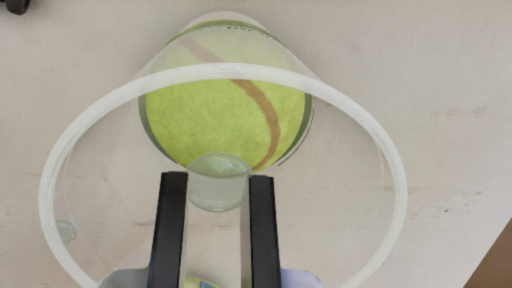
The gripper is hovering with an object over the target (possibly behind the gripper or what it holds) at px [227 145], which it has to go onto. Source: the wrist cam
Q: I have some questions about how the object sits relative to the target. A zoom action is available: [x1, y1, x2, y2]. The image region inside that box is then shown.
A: [130, 80, 270, 220]
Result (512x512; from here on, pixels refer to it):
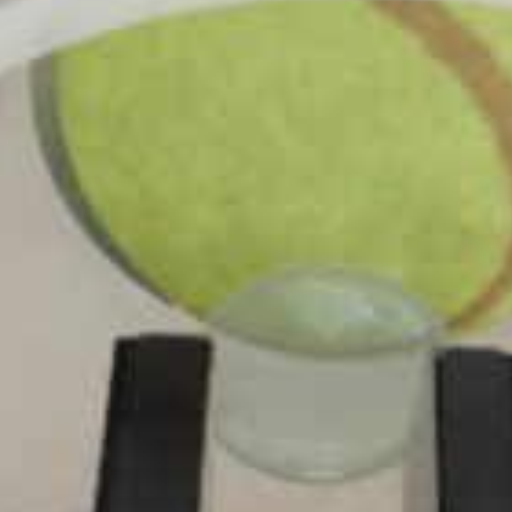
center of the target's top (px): [357, 241]
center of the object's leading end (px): [324, 354]
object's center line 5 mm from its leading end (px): [324, 395]
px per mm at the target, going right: 10.5
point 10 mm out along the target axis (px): [359, 305]
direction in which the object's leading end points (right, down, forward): [-0.08, -0.57, 0.82]
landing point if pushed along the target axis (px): [324, 200]
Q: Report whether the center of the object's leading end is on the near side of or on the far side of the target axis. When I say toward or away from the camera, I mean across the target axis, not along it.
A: near side
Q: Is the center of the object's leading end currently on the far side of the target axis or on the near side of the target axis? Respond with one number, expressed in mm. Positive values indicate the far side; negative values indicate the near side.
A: -4.7
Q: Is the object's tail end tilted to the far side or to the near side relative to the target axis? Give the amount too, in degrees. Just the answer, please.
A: 1 degree to the near side
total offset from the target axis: 5.7 mm
